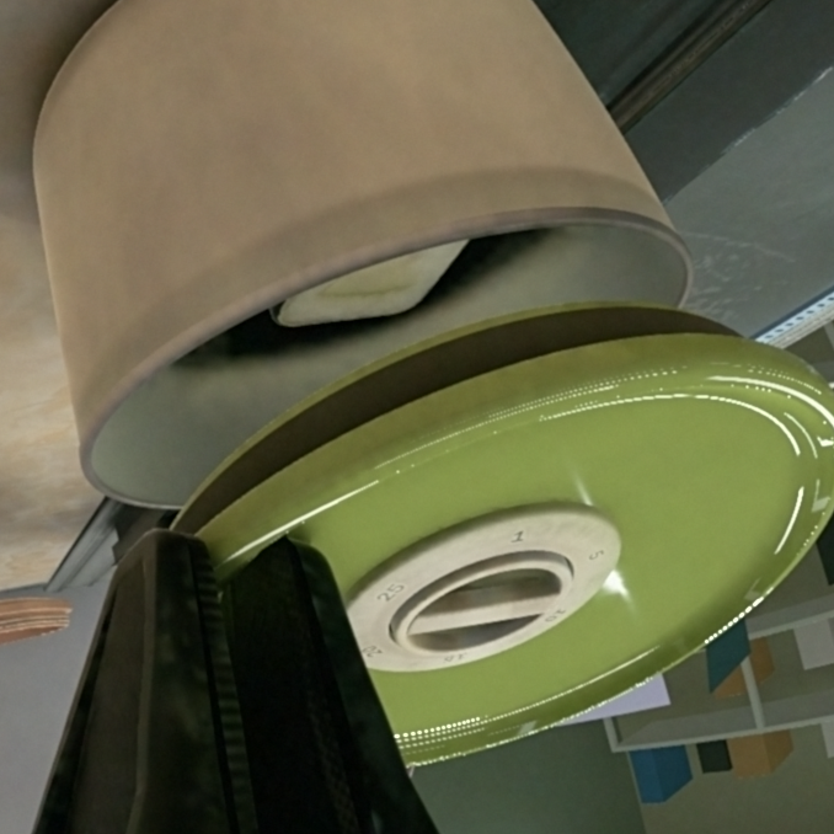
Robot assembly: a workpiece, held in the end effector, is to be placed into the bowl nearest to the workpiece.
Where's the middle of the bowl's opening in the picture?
(399, 399)
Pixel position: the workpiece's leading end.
(485, 561)
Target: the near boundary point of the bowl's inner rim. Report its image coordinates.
(341, 274)
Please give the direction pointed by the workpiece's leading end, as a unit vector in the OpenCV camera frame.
[-0.15, -0.75, 0.64]
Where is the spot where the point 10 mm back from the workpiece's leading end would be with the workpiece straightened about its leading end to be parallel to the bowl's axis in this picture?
(504, 619)
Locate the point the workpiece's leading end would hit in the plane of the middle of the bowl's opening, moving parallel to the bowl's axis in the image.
(421, 377)
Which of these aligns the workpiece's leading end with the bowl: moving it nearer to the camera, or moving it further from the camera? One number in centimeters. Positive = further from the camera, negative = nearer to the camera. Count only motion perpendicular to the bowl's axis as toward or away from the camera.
0.80
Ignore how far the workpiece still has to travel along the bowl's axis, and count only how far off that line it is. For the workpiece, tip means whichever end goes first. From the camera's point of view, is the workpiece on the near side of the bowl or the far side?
The near side.
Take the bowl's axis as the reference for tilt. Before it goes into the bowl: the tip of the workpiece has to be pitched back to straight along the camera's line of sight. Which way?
Toward the lens
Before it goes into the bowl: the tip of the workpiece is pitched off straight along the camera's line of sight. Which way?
Away from the lens
